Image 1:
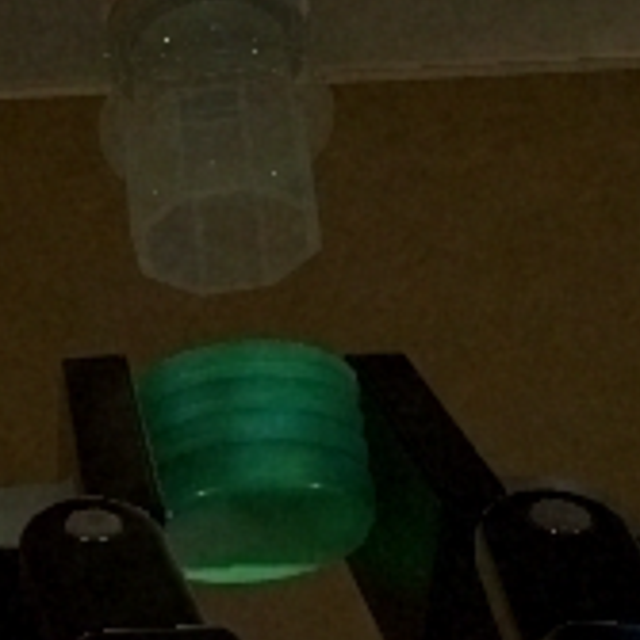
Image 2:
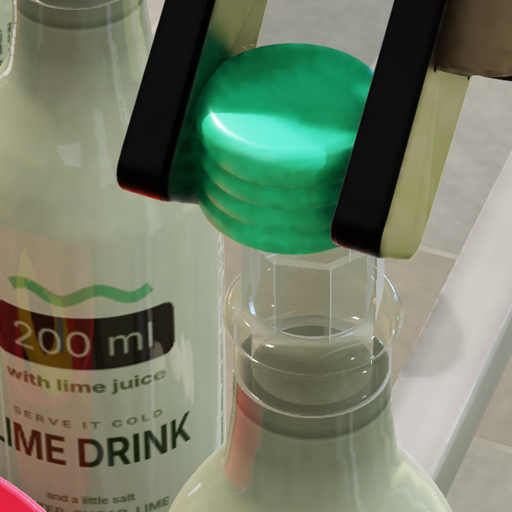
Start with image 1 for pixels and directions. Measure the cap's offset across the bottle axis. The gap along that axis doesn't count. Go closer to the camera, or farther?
Closer.
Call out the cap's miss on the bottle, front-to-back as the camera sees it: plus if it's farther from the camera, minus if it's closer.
+10.6 mm
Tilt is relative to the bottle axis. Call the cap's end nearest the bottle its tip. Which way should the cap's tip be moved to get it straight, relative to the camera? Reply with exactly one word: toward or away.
away
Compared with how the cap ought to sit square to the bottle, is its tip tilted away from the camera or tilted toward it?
Toward it
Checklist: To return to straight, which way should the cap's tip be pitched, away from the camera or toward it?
The tip should be pitched 2° away from the camera.
